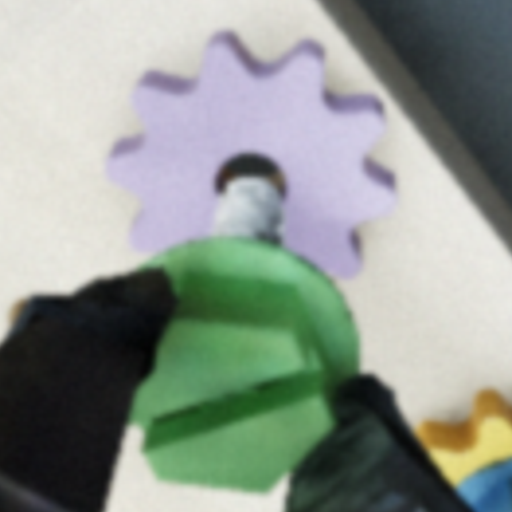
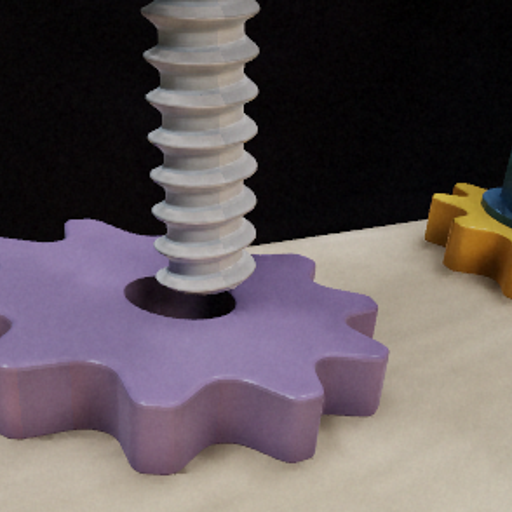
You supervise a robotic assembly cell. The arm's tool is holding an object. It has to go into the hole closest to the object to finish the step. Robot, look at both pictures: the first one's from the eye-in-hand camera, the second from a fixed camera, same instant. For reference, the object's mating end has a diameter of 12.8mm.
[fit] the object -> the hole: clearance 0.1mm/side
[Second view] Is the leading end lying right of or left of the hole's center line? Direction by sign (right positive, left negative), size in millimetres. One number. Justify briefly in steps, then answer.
Leading end at (202, 282), hole at (181, 295)
Gap along the axis ≈ 2.0 mm
Pushed straight in, it lands at (201, 297)
Its miss has a component of 20.1 px right
Scale that way ≈ 8.44 px/mm
Offset = 20.1 / 8.44 = 2.4 mm
Answer: 2.4
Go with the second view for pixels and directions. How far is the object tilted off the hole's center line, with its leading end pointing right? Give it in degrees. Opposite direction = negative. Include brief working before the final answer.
Leading end at (202, 282)
20 mm back along its center line: (198, 108)
If it were straight, that would be at (210, 111)
The difference has a component of 12.6 px left
At about 9.64 px/mm, that's 12.6 / 9.64 = 1.3 mm
Its back end leans asin(1.3 / 20) = 4° that way, so its leading end points right
Answer: 4
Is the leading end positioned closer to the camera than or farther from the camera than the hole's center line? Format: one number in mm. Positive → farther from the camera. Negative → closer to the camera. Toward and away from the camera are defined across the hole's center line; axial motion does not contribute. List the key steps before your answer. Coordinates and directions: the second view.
The second view: leading end at (202, 282), hole at (181, 295)
The first view: leading end at (250, 203), hole at (251, 186)
Let g be the gap along the axis, d the offset away from the second view's camera, and s the offset to the right in the second view
s ≈ 2.4 mm
In the second view it looks 1.9 mm out along the axis: 0.92 g + 0.4 d = 1.9
In the first view it looks 0.5 mm across the axis (right is positive): 0.99 d + 0.15 s = 0.5
Solving: g = 2.0 mm, d = 0.1 mm
Answer: 0.1
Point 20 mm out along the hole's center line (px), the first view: (240, 242)
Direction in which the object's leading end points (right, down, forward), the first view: [0.03, -0.38, 0.93]
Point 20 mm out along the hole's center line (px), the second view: (187, 126)
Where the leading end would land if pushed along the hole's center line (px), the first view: (251, 198)
